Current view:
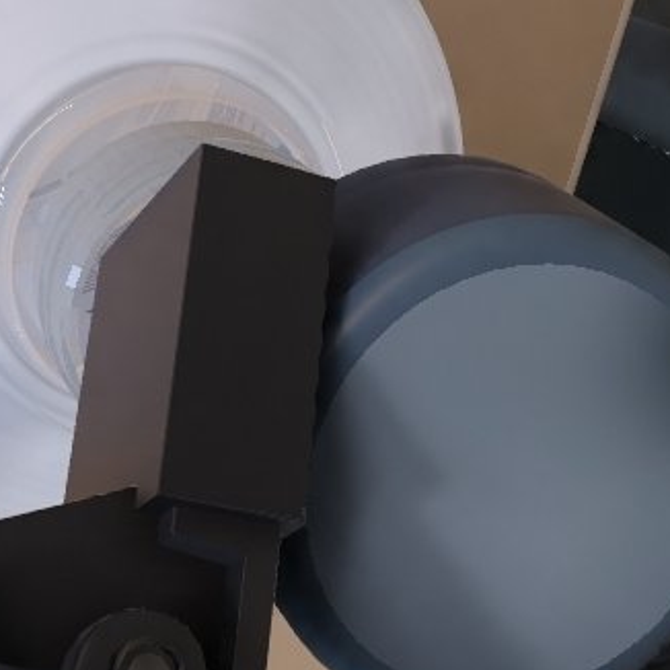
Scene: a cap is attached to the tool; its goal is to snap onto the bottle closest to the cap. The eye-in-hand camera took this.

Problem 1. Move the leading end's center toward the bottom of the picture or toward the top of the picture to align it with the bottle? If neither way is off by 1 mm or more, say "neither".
down
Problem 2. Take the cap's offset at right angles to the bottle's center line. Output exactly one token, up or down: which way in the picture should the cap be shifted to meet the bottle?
down
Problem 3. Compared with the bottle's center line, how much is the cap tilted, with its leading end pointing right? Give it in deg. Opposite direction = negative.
1
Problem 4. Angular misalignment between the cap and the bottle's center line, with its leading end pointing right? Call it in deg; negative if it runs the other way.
1
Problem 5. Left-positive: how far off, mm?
-7 mm
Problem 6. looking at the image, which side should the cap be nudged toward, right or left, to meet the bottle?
left
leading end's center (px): (425, 388)
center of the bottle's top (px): (226, 319)
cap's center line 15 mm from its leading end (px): (508, 468)
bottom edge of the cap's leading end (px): (425, 612)
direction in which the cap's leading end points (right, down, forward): [-0.30, -0.21, 0.93]
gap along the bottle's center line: 25 mm
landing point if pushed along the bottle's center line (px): (317, 285)
